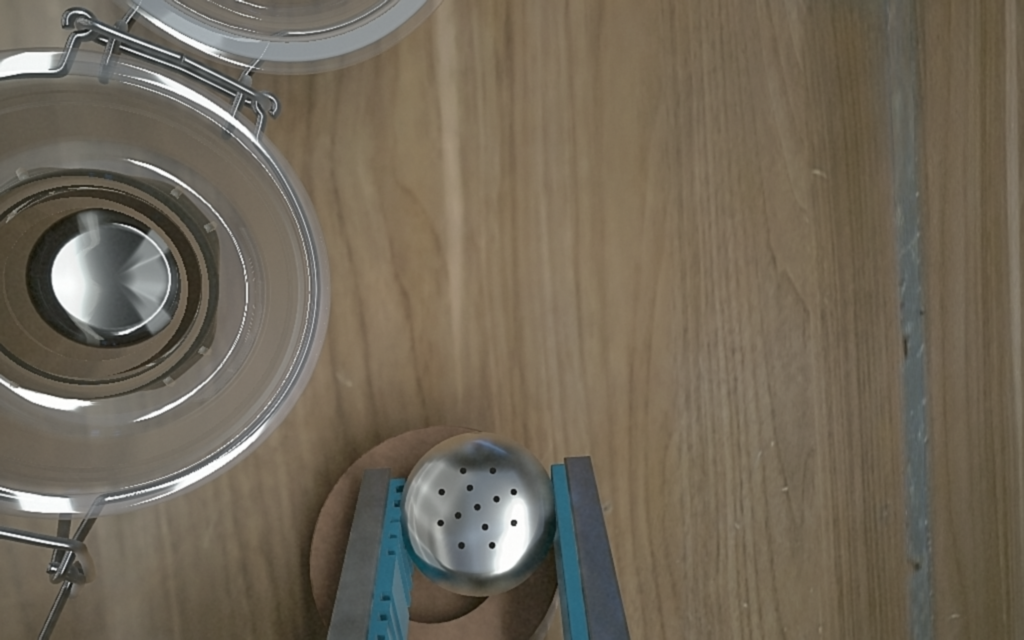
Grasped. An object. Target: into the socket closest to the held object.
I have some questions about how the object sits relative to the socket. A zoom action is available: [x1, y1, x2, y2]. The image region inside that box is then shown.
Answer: [290, 180, 750, 640]
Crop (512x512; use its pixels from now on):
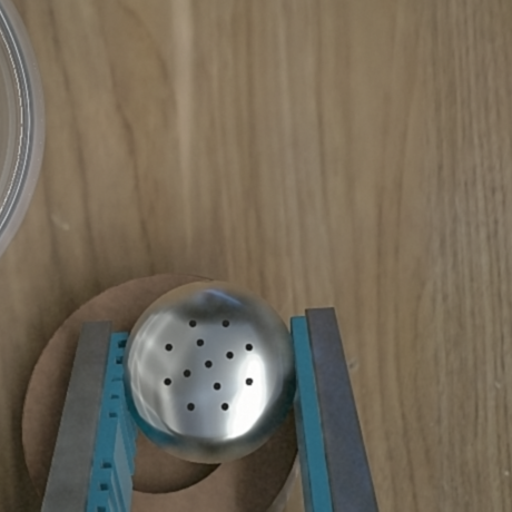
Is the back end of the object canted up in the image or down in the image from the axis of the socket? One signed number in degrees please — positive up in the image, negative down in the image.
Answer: -8
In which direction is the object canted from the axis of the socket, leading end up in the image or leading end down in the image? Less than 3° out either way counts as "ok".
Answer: Up
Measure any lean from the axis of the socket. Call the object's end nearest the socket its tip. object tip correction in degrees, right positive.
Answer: 3
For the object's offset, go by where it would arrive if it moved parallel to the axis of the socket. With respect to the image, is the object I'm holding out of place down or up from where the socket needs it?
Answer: up
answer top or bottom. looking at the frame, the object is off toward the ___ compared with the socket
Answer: top
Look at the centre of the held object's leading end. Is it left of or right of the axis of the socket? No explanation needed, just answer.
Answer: Right
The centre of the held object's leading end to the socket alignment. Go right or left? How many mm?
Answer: 11.5 mm left
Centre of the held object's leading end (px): x=212, y=376
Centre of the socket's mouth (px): x=162, y=404
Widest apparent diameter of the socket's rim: 172 px
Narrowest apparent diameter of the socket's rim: 160 px
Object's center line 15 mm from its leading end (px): x=209, y=367
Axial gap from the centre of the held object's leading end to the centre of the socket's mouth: 7.9 mm
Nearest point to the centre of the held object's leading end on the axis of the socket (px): x=156, y=396
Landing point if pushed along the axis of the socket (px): x=215, y=386
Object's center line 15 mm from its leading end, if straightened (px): x=205, y=356
